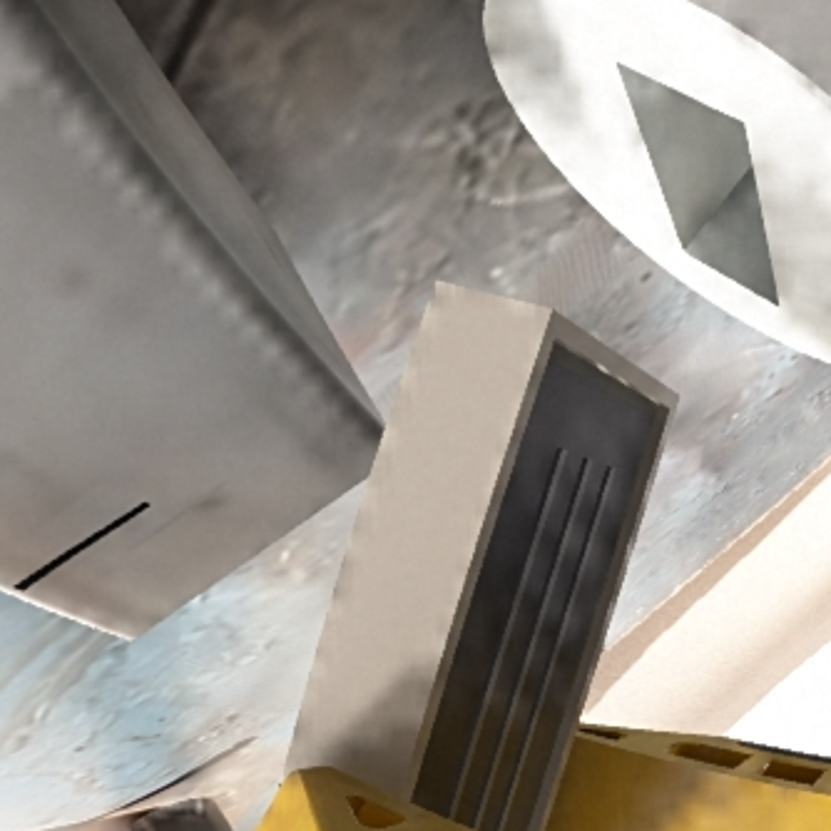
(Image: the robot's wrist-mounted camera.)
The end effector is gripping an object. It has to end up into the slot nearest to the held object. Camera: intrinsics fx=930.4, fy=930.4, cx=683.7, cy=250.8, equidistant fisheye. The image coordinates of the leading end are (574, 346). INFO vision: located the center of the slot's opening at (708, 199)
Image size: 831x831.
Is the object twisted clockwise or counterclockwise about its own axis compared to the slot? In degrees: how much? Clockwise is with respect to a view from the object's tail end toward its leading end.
Counterclockwise, 3.2 deg

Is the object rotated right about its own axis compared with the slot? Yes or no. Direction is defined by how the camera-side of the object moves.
No

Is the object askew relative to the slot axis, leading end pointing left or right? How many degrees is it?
Left, 20.1 deg

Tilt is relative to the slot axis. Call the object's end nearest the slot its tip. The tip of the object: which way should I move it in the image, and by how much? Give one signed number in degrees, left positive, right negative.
-20.1°

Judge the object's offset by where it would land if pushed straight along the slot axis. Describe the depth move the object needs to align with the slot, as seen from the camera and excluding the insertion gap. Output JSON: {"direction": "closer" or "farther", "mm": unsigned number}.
{"direction": "closer", "mm": 1.9}

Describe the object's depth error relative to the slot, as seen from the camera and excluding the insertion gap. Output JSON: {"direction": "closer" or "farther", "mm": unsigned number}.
{"direction": "farther", "mm": 1.9}

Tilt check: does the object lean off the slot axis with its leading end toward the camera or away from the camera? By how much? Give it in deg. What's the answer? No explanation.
Toward, 1.0 deg

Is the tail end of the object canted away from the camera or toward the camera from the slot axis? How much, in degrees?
Away, 1.0 deg
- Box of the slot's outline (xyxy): [614, 60, 779, 308]
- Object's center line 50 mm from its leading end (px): (448, 748)
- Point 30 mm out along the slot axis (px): (553, 395)
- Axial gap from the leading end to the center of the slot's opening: 23.8 mm
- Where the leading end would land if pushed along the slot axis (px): (693, 195)
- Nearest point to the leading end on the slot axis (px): (587, 353)
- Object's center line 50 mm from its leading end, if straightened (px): (312, 679)
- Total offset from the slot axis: 2.5 mm
